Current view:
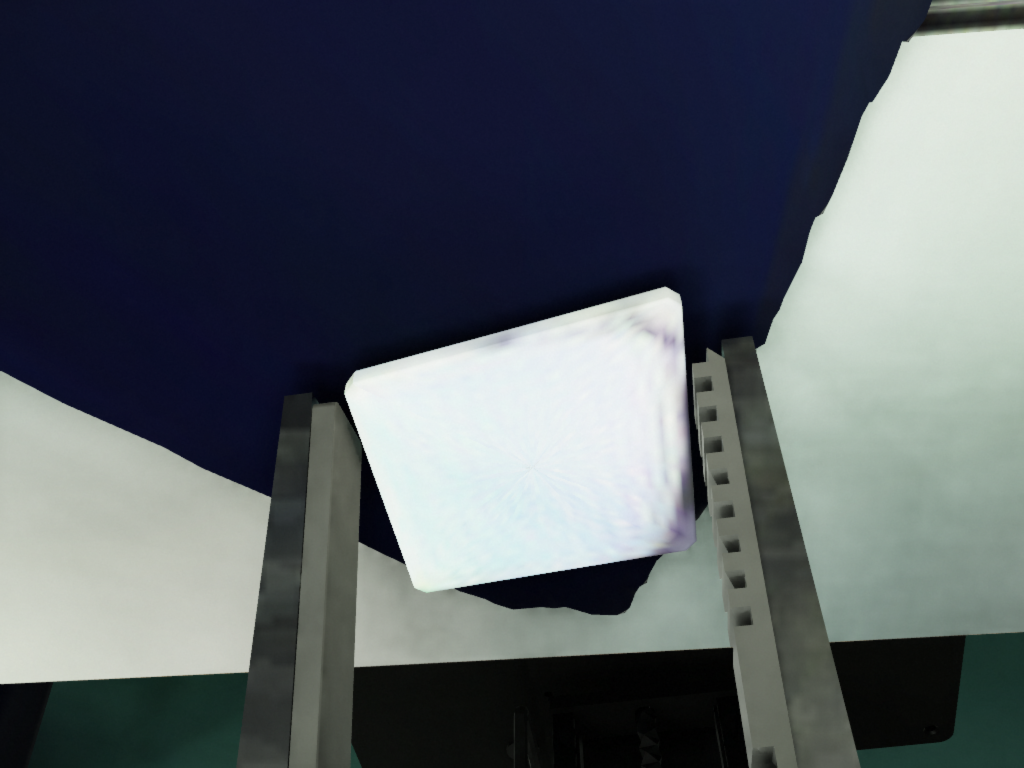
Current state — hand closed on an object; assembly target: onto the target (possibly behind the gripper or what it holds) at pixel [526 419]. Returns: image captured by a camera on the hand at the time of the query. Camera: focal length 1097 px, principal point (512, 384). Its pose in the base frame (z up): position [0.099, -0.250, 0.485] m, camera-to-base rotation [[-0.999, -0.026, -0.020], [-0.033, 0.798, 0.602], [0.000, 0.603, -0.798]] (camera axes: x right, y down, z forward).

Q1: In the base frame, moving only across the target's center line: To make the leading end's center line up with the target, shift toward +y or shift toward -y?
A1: -y
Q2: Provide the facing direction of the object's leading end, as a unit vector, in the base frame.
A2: [0.01, 0.00, -1.00]
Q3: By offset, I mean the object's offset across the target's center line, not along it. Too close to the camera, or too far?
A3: Too far.
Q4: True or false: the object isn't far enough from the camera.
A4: False
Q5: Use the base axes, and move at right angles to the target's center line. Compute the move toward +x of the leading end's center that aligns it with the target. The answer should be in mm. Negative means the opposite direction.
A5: 1.0
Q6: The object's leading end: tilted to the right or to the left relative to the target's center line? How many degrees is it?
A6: 0°
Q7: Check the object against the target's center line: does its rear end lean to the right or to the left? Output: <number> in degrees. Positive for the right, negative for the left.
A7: 0
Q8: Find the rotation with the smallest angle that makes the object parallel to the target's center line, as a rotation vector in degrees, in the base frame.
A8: [0, 0, 0]
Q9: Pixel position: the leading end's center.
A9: (533, 447)
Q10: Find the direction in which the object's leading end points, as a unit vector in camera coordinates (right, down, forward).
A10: [-0.01, -0.61, 0.80]
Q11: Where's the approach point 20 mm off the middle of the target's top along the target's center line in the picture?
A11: (528, 527)
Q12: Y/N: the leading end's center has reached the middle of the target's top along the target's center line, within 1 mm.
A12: no
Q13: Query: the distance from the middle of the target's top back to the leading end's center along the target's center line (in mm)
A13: 3.0
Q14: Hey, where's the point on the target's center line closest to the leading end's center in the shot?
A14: (526, 434)
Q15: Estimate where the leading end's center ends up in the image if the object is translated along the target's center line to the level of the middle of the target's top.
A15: (533, 432)
